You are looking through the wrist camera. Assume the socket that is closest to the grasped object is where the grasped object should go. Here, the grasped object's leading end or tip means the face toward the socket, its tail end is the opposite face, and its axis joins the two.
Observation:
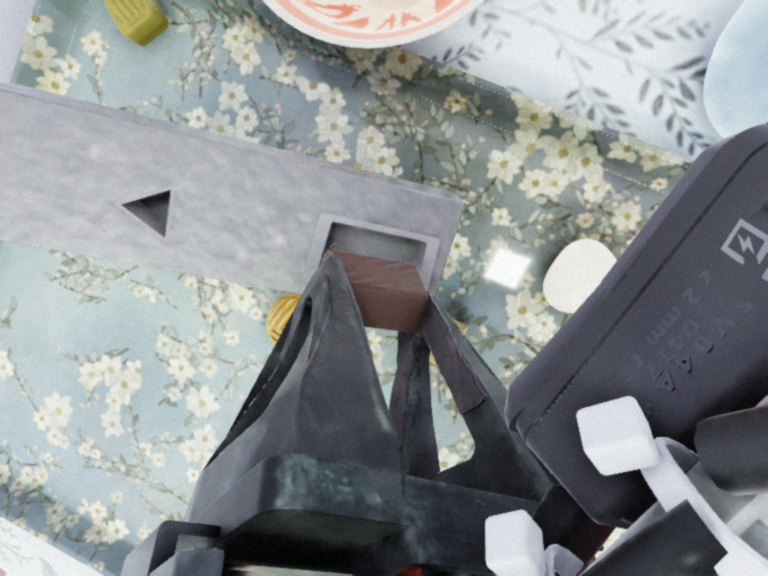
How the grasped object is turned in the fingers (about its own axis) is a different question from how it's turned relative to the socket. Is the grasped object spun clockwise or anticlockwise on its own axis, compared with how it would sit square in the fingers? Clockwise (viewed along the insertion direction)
anticlockwise
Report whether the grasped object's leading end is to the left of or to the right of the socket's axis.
left
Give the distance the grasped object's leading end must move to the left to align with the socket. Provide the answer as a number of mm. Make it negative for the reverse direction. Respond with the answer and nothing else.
-4.8
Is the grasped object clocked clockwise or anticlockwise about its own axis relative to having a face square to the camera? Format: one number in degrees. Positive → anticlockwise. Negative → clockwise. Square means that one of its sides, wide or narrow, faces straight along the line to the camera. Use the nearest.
-28.5
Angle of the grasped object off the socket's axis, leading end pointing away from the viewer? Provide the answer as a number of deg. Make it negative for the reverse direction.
-12.3
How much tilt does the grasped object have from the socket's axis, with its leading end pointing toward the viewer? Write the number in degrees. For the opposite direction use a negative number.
12.3
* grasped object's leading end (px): [365, 272]
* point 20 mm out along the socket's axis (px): [382, 276]
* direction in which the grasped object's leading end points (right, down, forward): [-0.17, -0.57, 0.80]
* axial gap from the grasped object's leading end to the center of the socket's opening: 10.9 mm
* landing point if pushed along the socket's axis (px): [362, 261]
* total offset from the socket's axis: 4.8 mm
